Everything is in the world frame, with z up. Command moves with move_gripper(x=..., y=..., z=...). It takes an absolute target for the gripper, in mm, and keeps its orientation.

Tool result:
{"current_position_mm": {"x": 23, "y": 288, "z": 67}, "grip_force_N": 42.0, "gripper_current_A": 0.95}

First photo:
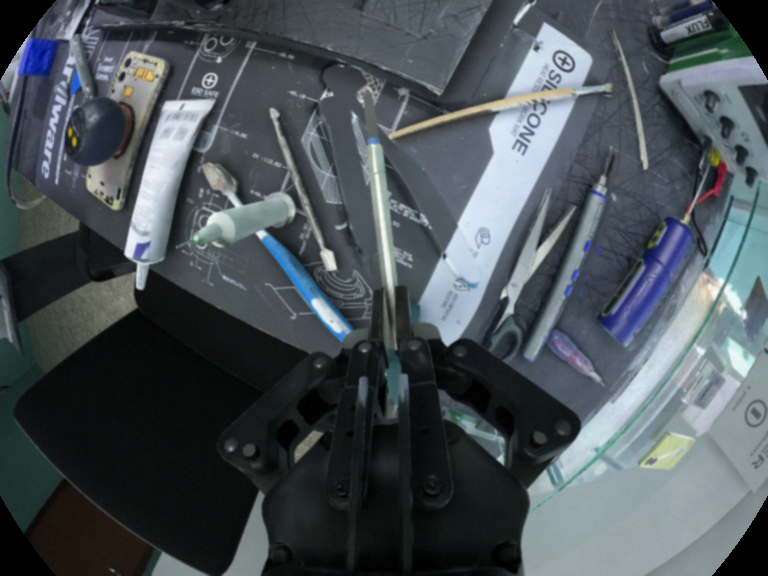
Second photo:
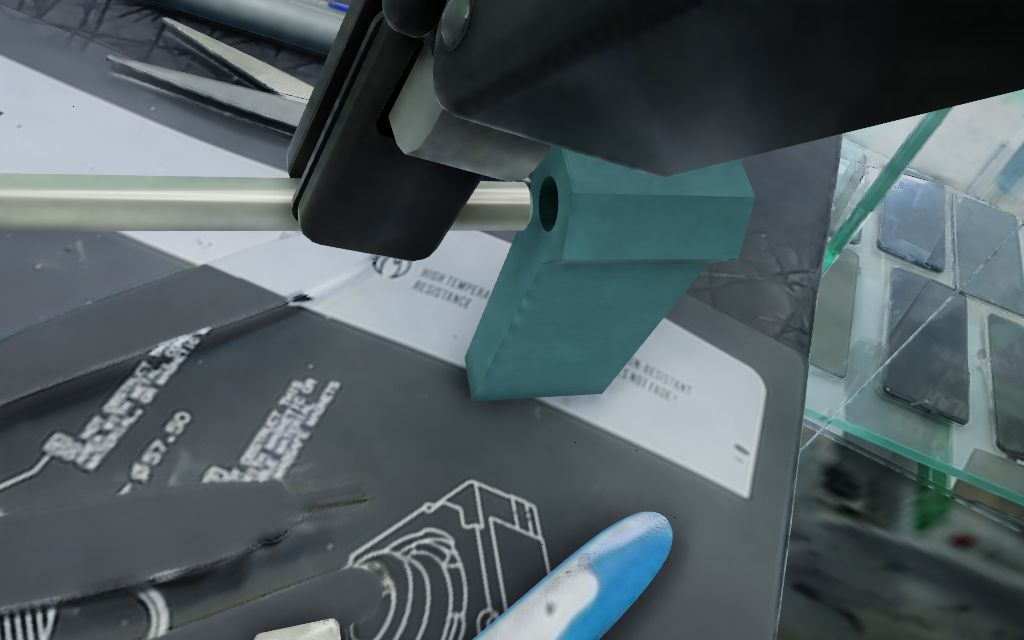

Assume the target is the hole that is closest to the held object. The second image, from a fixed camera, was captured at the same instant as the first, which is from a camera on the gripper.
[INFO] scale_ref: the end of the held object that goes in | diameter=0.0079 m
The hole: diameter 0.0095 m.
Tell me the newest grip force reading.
42.0 N
